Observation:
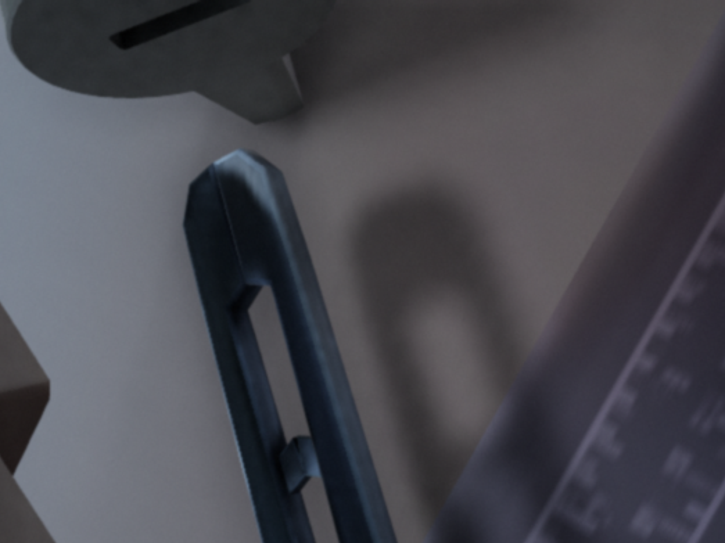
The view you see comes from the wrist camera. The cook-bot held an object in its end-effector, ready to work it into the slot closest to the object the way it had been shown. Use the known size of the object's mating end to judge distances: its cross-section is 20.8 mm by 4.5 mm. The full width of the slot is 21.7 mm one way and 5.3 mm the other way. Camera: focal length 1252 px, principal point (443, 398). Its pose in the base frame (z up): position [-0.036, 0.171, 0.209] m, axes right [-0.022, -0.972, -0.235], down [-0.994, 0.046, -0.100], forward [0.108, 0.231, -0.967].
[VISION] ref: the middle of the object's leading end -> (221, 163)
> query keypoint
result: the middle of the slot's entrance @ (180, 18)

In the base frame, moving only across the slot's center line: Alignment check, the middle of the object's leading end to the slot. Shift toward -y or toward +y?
-y

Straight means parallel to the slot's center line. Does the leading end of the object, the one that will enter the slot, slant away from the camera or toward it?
away

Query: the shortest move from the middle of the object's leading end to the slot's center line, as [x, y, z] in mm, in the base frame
[1.2, -4.2, 13.9]

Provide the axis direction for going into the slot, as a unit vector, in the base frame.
[0.96, 0.26, 0.00]

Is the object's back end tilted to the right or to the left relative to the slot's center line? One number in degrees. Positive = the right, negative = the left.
0

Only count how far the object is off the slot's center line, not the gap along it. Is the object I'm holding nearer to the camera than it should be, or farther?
It's farther than it should be.

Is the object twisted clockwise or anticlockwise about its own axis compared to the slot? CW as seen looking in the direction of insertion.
anticlockwise

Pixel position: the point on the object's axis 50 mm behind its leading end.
(306, 466)

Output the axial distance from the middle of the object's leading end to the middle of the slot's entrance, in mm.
17.4 mm

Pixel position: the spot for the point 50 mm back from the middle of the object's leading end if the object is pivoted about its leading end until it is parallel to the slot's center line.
(304, 468)

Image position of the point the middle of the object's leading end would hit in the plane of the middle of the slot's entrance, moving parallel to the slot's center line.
(194, 63)

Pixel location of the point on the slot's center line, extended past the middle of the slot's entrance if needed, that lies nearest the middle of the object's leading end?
(209, 126)
